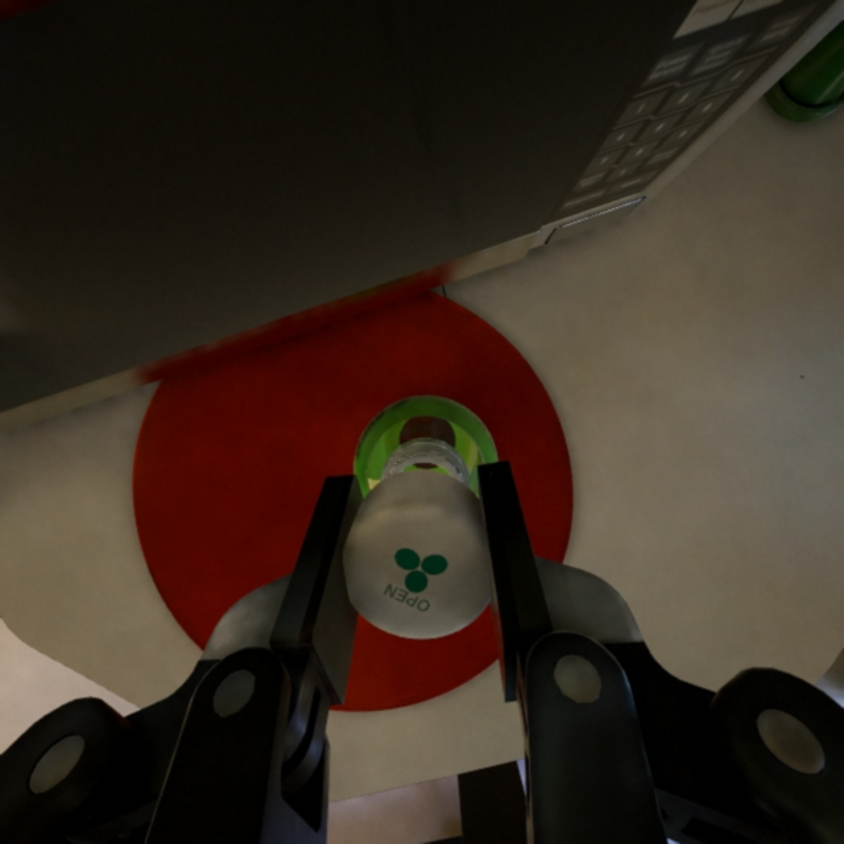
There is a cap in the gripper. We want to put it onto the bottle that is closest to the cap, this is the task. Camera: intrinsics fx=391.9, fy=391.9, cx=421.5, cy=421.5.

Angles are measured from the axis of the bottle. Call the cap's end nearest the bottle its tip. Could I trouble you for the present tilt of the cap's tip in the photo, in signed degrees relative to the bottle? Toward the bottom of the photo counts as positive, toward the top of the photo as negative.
-14°

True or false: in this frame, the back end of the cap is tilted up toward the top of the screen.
False

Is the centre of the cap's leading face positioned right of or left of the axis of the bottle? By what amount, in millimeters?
Left, 0.1 mm

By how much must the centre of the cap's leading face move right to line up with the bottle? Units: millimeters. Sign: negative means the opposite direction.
0.1

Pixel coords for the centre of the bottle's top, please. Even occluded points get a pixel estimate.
(424, 495)

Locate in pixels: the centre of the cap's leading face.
(422, 528)

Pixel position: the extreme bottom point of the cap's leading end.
(422, 583)

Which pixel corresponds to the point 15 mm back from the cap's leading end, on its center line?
(418, 570)

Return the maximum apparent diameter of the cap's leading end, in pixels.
131 px

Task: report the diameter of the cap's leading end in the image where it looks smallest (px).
116 px

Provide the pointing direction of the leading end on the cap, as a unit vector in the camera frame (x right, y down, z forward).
[0.05, -0.27, 0.96]

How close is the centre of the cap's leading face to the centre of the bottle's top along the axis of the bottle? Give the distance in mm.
Can't tell exactly from nearly end-on: roughly 22 to 35 mm. A side view would help.

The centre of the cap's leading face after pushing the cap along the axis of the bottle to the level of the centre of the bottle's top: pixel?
(423, 496)

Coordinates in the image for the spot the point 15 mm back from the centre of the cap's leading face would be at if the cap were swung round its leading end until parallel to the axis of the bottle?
(420, 552)

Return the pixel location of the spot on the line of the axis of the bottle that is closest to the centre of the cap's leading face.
(422, 527)
